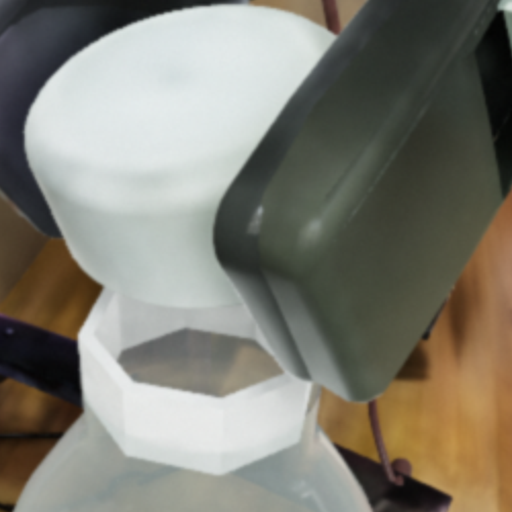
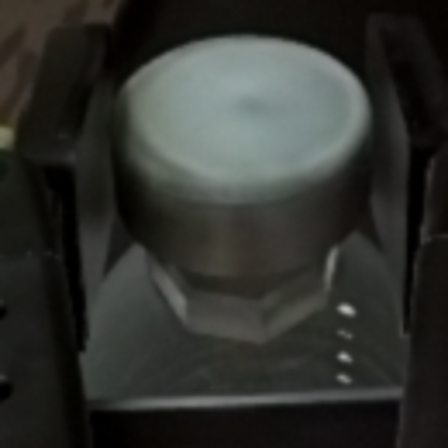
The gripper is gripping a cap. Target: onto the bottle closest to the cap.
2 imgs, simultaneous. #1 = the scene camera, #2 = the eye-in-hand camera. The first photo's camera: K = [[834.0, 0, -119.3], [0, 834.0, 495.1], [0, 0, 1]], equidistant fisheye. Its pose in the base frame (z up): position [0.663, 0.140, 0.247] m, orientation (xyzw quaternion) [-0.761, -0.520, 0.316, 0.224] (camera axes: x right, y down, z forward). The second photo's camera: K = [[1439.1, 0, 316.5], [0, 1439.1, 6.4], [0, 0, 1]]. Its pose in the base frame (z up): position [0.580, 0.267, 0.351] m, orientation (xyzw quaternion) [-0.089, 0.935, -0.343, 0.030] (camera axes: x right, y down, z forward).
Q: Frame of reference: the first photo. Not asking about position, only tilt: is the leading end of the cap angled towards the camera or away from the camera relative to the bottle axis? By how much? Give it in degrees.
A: Away, 11 deg

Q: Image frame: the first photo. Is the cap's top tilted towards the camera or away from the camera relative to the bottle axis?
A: Towards

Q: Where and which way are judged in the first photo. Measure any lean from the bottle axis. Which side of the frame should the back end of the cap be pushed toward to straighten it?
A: Right

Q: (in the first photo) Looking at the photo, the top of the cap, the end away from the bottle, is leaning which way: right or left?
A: left

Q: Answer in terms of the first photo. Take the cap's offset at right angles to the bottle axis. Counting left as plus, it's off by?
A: -1.9 mm

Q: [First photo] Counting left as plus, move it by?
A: 1.9 mm

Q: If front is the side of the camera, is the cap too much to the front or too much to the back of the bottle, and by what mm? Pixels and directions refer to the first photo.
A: Too much to the back, 2.6 mm.

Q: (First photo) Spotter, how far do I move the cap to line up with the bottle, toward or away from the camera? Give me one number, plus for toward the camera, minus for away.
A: +2.6 mm

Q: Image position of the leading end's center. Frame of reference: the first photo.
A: (217, 191)

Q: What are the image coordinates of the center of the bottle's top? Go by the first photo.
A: (200, 324)

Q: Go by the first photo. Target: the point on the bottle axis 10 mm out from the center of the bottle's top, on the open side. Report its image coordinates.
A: (198, 235)

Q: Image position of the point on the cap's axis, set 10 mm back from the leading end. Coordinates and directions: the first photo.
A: (191, 101)

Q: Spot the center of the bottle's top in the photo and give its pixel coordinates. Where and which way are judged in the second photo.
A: (243, 224)

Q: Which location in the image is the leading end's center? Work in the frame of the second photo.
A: (243, 187)

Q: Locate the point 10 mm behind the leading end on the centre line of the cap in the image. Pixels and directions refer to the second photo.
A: (240, 119)

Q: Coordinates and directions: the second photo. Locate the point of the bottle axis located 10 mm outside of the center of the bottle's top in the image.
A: (240, 179)

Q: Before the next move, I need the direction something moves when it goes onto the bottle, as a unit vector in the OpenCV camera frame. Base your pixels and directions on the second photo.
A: [-0.01, 0.65, 0.76]

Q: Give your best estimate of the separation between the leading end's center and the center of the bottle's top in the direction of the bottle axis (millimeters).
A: 13.1 mm

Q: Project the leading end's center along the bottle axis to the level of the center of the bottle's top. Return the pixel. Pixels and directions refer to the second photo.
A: (247, 246)

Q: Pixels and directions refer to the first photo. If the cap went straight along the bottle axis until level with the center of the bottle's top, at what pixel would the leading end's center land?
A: (219, 309)
